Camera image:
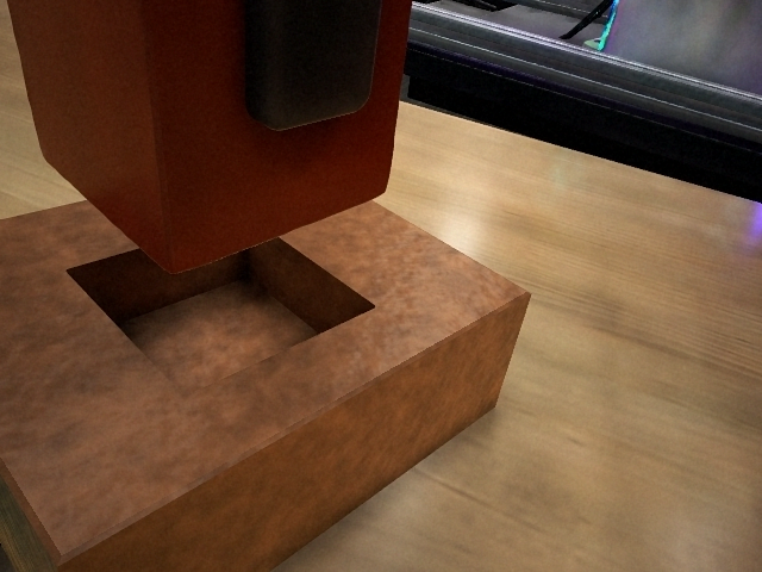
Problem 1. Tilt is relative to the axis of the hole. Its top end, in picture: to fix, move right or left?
right
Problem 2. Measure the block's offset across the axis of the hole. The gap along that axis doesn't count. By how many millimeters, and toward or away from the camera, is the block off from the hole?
2.4 mm toward the camera.
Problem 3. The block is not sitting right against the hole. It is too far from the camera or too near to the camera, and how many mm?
Too near to the camera, by 2.4 mm.
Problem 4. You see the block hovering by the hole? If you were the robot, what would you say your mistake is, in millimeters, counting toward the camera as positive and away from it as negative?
+2.4 mm
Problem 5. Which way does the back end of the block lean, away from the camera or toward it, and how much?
Toward the camera, 3 degrees.
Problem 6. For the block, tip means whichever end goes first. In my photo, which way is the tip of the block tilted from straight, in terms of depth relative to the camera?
Away from the camera
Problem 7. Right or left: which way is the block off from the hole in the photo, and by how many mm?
Left, 1.3 mm
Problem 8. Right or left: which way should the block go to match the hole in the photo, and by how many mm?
Right, 1.3 mm
